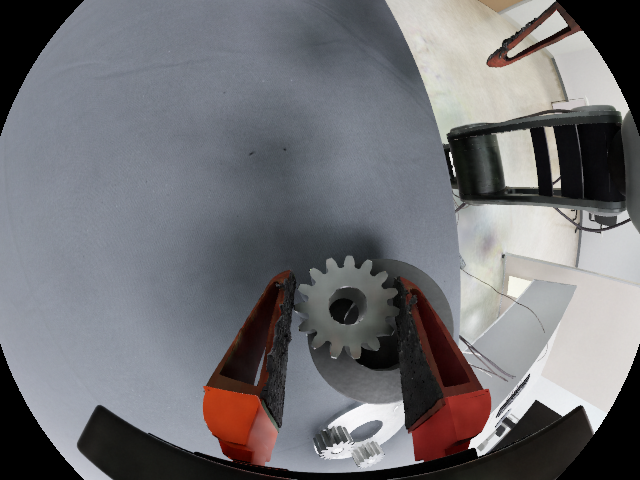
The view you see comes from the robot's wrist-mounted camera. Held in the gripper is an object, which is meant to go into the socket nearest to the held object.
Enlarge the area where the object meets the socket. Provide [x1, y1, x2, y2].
[240, 190, 500, 450]
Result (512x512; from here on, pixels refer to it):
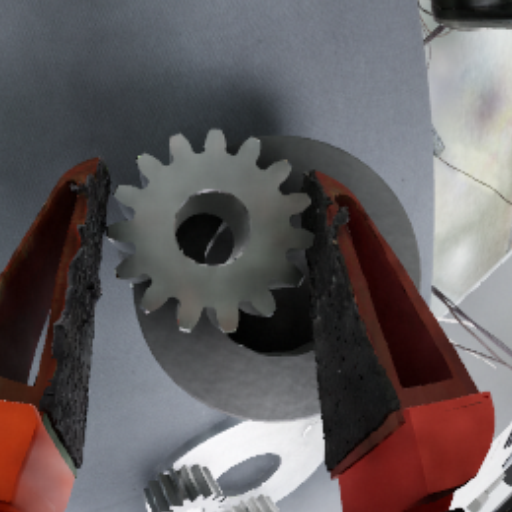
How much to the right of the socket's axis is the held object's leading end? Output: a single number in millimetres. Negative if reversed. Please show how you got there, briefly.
Leading end at [203, 242], socket at [285, 274]
Gap along the axis ≈ 4.2 mm
Pushed straight in, it lands at [203, 245]
Its miss has a component of 80.8 px left
Scale that way ≈ 3.86 px/mm
Offset = 80.8 / 3.86 = 20.9 mm
Answer: -20.9
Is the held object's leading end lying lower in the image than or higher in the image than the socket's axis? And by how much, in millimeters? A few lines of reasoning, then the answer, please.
Leading end at [203, 242], socket at [285, 274]
Gap along the axis ≈ 4.2 mm
Pushed straight in, it lands at [203, 245]
Its miss has a component of 33.7 px toward the top of the picture
Scale that way ≈ 3.79 px/mm
Offset = 33.7 / 3.79 = 8.9 mm
Answer: 8.9 mm higher
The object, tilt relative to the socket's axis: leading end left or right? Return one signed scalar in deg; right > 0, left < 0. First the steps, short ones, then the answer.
Leading end at [203, 242]
20 mm back along its center line: [210, 231]
If it were straight, that would be at [205, 226]
The difference has a component of 4.9 px right
At about 4.81 px/mm, that's 4.9 / 4.81 = 1.0 mm
Its back end leans asin(1.0 / 20) = 3° that way, so its leading end points left
Answer: -3
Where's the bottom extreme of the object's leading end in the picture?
[205, 326]
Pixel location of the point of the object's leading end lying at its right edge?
[286, 238]
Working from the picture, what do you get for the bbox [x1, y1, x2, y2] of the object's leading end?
[120, 162, 286, 325]
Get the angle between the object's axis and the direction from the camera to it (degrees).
8
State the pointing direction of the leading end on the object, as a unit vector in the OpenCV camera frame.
[0.03, 0.42, 0.91]
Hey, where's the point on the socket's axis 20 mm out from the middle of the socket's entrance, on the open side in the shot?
[302, 265]
